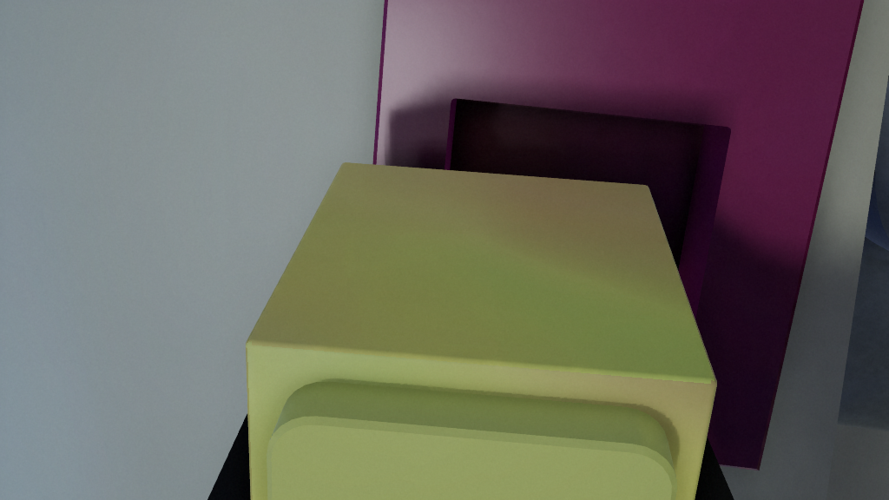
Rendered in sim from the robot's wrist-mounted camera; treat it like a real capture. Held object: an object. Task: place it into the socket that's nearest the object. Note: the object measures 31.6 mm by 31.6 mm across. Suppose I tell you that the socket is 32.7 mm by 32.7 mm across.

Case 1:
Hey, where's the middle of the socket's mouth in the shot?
(572, 245)
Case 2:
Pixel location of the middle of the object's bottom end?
(483, 309)
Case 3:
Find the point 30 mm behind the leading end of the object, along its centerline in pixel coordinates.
(469, 479)
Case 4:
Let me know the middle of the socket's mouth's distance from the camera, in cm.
11.9 cm
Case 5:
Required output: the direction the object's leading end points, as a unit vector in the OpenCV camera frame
[0.07, -0.40, 0.91]
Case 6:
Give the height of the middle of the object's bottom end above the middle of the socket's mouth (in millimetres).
14.8 mm
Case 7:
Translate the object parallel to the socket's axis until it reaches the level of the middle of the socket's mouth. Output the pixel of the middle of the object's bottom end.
(487, 265)
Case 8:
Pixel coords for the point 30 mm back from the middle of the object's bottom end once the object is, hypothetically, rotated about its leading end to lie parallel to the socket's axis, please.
(471, 448)
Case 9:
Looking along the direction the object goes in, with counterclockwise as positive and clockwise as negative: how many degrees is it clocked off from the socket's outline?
2°
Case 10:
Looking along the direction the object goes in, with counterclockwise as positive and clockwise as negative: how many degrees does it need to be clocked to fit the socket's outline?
-2°
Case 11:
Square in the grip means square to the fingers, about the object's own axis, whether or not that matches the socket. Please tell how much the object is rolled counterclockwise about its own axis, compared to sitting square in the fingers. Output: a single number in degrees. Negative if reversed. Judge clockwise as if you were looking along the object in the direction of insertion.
-8
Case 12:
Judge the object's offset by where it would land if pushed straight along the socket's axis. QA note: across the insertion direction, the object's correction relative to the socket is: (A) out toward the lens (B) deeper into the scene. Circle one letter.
A
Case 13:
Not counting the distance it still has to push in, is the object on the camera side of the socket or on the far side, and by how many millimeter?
On the far side, 2.2 mm.
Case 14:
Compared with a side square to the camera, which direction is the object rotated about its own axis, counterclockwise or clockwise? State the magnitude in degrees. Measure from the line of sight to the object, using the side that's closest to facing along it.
0°
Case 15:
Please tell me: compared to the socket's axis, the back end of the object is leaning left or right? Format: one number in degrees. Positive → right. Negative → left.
-1
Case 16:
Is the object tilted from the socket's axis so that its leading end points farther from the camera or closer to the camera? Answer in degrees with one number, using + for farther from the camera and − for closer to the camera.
-5
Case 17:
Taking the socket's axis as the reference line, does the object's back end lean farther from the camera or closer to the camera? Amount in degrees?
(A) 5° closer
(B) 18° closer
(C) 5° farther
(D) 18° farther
C
